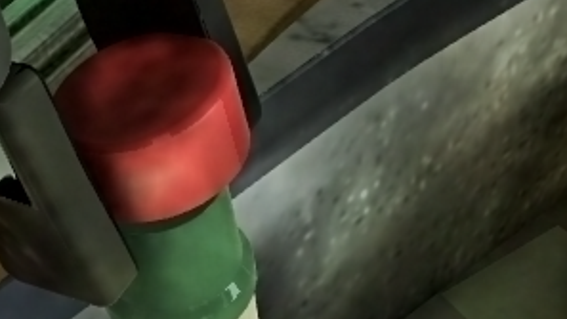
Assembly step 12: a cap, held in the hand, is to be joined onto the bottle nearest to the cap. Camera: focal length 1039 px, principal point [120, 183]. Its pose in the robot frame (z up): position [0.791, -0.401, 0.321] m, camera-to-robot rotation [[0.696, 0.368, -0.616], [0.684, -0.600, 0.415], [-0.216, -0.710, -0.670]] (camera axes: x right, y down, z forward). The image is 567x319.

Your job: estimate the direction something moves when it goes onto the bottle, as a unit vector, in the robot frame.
[0.00, 0.00, -1.00]
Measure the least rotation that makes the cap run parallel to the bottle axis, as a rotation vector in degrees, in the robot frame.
[-2, 5, 0]
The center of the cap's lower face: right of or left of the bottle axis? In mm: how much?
2.0 mm right
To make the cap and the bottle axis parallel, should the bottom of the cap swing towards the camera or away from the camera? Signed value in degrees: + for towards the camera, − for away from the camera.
-3
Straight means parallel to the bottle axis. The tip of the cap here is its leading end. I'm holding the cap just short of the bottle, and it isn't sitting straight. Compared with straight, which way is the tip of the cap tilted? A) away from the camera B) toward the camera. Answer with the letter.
B
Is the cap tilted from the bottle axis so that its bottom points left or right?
Right
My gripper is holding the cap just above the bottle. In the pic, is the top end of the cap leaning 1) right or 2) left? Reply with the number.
2
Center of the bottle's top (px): [153, 181]
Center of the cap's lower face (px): [161, 157]
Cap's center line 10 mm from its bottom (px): [141, 103]
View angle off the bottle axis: 48°
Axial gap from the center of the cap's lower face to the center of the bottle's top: 4.2 mm
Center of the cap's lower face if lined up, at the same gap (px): [147, 160]
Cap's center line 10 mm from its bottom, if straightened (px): [147, 104]
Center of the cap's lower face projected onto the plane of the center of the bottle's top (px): [166, 178]
